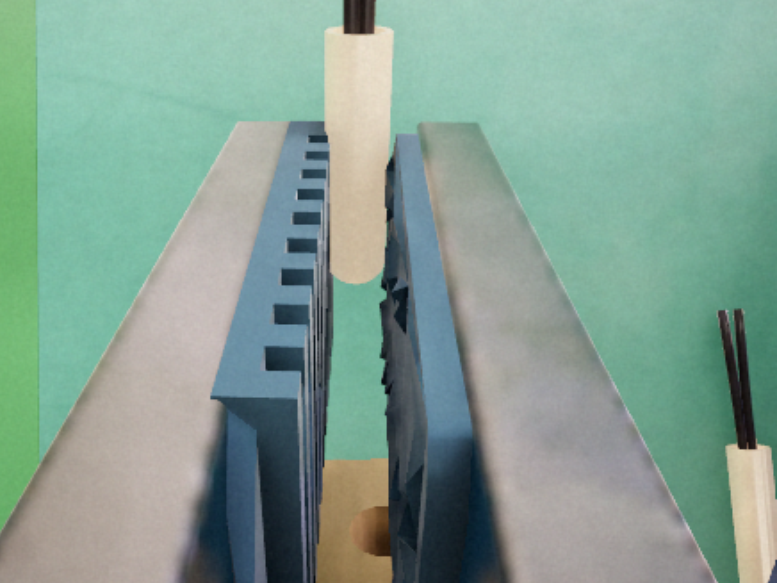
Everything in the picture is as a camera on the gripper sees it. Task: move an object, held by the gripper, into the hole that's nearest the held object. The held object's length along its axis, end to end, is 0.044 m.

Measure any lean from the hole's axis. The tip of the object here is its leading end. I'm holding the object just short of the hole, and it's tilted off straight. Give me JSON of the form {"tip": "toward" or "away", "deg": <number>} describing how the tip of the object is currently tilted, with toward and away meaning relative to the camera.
{"tip": "away", "deg": 4}
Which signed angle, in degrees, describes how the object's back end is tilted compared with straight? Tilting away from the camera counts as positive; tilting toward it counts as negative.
-4°
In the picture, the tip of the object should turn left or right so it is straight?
right
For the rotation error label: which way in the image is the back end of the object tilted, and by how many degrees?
Right, 3°
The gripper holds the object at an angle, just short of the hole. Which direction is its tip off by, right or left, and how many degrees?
Left, 3 degrees
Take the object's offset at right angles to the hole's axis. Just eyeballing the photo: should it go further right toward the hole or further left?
It should go further right.
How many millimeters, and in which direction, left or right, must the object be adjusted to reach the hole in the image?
2 mm, right
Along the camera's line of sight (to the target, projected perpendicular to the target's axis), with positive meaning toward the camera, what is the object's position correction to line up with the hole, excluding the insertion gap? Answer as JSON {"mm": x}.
{"mm": 6}
